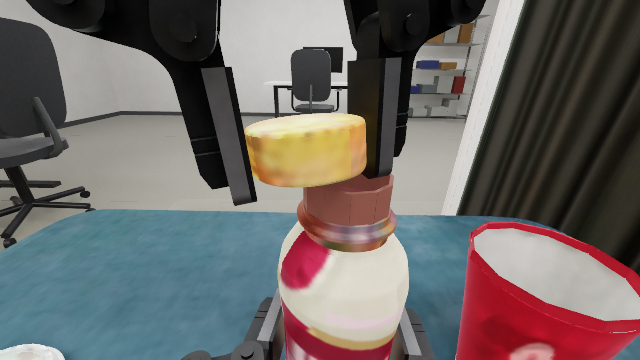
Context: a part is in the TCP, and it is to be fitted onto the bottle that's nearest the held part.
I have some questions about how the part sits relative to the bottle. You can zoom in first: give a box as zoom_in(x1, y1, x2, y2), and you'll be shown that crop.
zoom_in(140, 40, 450, 350)
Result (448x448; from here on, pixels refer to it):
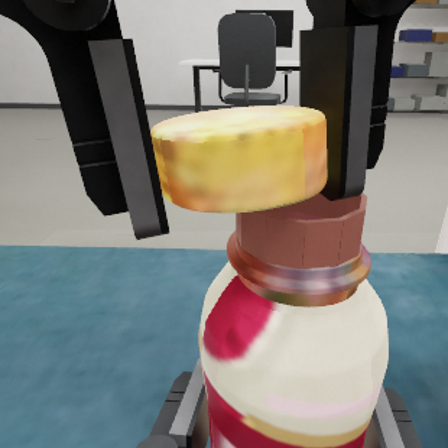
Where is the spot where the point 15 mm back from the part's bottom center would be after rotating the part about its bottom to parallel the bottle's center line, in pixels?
[245, 122]
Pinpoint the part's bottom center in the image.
[245, 185]
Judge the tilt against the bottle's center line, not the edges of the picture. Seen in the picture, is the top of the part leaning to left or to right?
left
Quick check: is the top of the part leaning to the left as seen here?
Yes.
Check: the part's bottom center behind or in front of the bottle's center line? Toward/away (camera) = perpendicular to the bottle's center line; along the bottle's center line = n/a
In front
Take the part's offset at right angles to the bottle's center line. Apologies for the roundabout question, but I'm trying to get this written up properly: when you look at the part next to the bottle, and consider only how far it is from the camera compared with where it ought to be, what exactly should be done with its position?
Move it farther from the camera
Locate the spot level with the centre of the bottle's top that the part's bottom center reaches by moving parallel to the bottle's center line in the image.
[245, 199]
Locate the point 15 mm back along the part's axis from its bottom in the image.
[240, 122]
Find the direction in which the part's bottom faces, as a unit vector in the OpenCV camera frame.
[0.07, 0.92, 0.40]
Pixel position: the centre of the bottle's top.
[301, 193]
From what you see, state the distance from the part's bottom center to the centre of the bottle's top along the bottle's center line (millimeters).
3.7 mm
